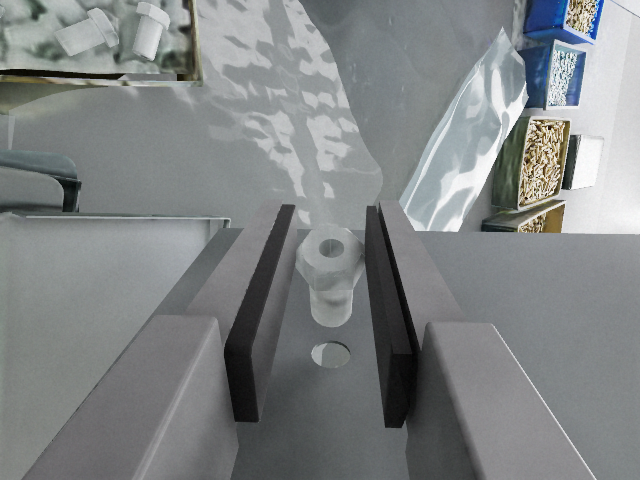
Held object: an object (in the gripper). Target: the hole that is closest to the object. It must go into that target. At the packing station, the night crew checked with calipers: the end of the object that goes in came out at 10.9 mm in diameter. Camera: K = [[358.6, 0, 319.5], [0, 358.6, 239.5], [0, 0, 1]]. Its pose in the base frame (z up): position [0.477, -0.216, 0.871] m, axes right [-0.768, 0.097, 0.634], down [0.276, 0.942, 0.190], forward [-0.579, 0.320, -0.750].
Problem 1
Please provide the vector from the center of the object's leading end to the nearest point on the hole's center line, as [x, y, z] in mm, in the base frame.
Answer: [-0.1, 0.0, -0.2]
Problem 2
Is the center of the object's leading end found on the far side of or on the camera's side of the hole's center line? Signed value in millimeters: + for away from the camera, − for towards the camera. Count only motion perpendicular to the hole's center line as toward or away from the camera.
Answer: 0
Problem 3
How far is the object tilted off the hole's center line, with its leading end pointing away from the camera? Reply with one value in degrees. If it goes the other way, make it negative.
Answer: 20.7
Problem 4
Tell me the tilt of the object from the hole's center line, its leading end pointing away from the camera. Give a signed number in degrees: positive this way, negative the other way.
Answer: 20.7
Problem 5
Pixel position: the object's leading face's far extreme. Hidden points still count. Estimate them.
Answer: [331, 294]
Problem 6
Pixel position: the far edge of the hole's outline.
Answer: [331, 340]
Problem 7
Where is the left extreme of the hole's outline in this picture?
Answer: [311, 353]
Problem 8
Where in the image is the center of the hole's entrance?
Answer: [330, 353]
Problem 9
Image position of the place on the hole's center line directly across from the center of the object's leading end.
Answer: [331, 310]
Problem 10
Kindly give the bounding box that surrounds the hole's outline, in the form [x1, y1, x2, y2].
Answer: [311, 340, 350, 368]
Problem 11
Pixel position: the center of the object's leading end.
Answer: [331, 310]
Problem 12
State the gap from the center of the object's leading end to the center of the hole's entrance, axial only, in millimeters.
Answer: 15
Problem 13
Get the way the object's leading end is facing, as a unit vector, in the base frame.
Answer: [-0.24, 0.89, -0.39]
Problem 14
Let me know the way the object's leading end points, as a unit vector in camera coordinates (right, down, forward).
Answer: [0.02, 0.70, 0.71]
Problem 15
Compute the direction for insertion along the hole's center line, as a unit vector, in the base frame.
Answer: [0.00, 0.99, -0.14]
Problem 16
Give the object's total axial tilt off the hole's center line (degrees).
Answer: 20.7
